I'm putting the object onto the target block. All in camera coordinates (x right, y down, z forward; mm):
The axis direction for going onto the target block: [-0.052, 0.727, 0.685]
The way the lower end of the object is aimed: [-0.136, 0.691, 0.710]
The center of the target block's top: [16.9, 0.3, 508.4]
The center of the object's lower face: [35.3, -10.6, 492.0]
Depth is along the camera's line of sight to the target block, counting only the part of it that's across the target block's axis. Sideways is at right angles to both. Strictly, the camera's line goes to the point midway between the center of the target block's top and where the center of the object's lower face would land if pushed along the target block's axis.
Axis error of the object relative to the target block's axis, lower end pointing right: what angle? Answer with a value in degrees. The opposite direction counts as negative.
-5

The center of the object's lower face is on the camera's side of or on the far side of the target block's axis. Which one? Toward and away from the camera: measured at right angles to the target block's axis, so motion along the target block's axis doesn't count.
Camera's side

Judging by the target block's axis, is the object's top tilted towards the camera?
Yes

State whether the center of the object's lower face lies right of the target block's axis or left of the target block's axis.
Right
